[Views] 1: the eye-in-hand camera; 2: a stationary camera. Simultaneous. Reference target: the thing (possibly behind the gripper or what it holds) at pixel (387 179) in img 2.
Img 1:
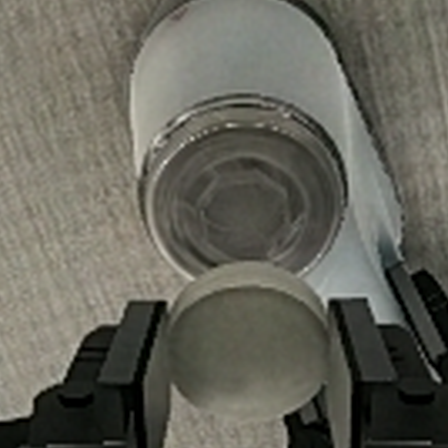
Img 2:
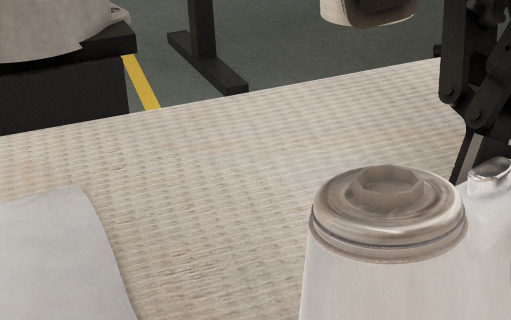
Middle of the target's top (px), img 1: [243, 221]
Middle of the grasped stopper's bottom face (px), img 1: [247, 333]
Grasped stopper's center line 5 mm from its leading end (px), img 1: [248, 348]
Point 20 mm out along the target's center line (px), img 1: [245, 260]
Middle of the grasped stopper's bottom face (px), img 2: [367, 11]
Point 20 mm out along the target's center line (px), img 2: [387, 127]
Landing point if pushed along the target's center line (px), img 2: [368, 181]
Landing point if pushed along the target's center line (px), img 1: [242, 196]
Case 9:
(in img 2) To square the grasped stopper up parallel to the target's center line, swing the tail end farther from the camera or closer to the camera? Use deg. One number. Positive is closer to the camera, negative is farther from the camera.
-1
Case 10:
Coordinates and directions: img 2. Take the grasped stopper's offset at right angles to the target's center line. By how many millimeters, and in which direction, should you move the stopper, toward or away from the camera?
1.6 mm away from the camera
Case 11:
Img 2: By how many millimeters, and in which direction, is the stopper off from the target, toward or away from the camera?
1.6 mm toward the camera
